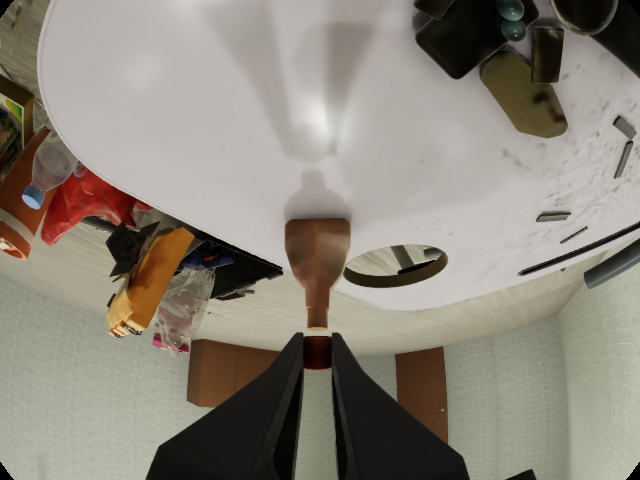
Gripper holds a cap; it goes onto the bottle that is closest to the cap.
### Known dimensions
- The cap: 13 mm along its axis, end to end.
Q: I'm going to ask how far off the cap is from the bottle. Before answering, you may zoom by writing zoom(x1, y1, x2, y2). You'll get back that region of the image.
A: zoom(260, 300, 360, 400)
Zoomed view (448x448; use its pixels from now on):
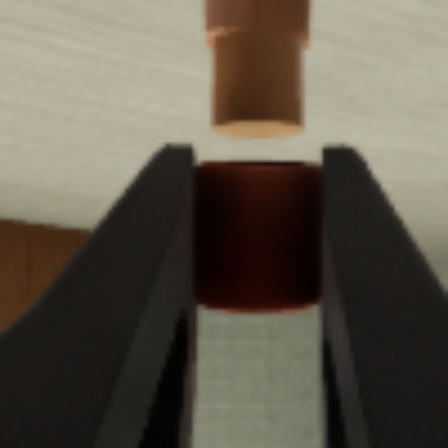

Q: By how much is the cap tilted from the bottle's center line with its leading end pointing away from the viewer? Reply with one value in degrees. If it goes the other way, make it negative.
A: -11.6

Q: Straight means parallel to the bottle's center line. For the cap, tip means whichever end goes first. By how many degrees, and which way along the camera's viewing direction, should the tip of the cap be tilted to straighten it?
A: 11.6° away from the camera

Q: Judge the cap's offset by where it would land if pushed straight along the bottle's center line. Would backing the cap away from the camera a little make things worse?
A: No

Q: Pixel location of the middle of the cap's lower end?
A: [258, 162]

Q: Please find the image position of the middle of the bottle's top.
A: [258, 130]

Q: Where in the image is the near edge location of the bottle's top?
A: [258, 121]

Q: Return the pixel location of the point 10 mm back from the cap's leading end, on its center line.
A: [257, 269]

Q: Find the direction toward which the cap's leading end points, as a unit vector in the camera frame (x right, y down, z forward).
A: [0.00, -0.95, 0.31]

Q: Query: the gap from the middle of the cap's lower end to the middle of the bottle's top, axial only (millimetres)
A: 4.9

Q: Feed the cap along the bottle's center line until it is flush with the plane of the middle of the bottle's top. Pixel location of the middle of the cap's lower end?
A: [258, 111]
